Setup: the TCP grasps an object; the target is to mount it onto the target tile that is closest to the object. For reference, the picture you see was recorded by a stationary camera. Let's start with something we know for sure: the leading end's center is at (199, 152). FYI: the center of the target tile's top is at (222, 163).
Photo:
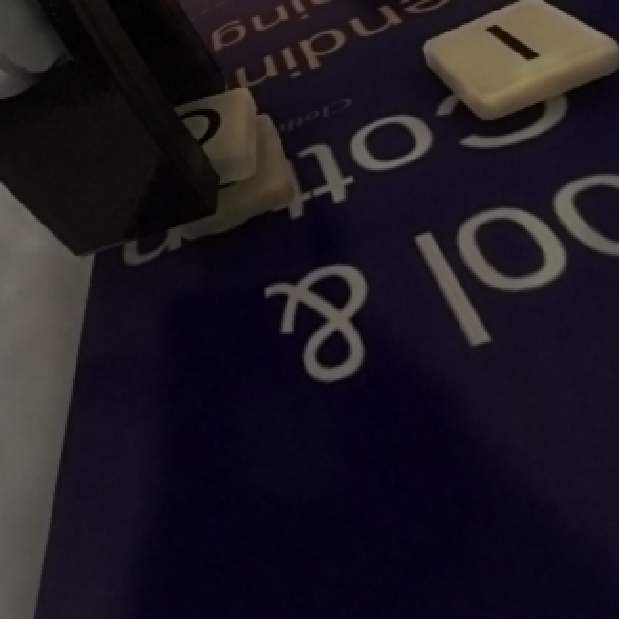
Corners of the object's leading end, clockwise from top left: (155, 133), (257, 103), (257, 177), (131, 208)
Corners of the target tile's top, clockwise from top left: (170, 148), (267, 108), (289, 181), (170, 227)
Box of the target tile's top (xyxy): [170, 108, 289, 227]
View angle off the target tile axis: 53 degrees
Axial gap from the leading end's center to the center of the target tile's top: 5.2 mm
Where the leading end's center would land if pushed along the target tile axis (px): (213, 174)
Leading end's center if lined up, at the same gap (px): (209, 140)
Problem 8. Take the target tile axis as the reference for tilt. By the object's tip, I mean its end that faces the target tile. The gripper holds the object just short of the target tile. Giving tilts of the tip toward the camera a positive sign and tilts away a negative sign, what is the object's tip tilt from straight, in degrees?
+3°
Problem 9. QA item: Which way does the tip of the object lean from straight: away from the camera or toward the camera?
The tip leans 3° toward the camera.
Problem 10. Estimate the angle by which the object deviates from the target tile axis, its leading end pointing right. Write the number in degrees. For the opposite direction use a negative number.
-5
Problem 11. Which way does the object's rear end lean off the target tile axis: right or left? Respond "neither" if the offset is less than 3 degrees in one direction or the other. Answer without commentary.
Right
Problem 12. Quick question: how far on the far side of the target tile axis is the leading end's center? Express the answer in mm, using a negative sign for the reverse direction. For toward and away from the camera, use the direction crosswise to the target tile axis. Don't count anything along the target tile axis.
-1.3
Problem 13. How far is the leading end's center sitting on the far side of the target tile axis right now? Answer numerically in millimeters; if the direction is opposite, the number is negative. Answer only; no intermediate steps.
-1.3
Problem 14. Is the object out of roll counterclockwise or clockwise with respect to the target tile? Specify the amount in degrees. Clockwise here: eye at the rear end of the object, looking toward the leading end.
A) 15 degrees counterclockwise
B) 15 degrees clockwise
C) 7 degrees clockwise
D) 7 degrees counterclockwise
C
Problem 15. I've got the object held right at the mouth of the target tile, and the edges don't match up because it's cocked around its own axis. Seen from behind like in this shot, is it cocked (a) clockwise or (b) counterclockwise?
a
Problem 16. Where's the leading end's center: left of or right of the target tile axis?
Left
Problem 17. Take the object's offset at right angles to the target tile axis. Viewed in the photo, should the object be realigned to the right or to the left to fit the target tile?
Right
